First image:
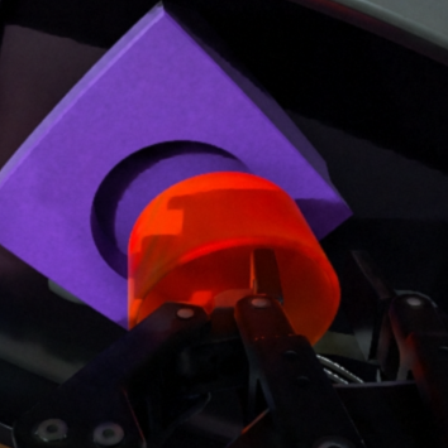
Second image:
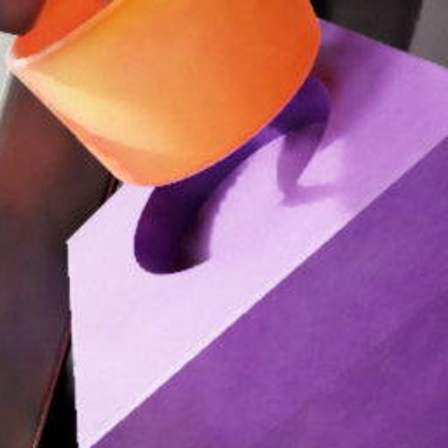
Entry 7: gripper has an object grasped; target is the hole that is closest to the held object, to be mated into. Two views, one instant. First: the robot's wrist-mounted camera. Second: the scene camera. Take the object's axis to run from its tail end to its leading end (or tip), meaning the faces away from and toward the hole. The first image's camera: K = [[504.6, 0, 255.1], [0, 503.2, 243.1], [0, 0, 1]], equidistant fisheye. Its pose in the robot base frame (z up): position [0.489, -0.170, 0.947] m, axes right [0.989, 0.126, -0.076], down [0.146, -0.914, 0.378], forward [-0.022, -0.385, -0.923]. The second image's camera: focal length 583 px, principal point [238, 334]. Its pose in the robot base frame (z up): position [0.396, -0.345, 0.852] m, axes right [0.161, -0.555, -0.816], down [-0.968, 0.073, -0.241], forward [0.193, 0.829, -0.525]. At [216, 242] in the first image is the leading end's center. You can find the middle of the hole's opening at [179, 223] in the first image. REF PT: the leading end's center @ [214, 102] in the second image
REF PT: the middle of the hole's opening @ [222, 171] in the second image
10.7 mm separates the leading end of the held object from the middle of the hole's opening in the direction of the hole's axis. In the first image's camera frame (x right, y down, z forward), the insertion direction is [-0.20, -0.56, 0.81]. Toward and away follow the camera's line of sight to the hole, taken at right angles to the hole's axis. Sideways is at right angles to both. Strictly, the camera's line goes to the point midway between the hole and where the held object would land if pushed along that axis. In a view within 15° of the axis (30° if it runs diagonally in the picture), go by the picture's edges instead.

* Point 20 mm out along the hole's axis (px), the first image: [184, 257]
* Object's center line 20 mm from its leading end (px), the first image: [228, 286]
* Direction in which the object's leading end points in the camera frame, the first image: [-0.23, -0.65, 0.73]
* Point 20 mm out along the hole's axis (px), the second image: [163, 108]
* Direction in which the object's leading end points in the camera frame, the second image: [0.52, 0.56, 0.64]
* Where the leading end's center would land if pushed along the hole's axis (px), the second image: [242, 135]
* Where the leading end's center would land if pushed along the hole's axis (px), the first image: [212, 225]
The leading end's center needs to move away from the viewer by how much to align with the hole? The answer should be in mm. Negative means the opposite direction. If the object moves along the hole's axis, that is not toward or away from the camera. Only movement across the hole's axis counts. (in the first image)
-3.4
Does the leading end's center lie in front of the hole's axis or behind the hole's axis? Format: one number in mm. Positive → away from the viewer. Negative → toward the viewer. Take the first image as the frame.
3.4
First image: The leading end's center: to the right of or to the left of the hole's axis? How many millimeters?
Right, 10.9 mm
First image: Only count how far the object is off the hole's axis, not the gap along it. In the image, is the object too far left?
No
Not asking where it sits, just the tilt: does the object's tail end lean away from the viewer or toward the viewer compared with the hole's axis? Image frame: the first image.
Away
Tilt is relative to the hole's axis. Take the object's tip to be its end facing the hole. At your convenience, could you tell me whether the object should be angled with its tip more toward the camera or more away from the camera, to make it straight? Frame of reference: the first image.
Away
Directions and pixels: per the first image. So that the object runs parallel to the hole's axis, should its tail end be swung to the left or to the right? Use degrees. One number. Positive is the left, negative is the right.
1.2
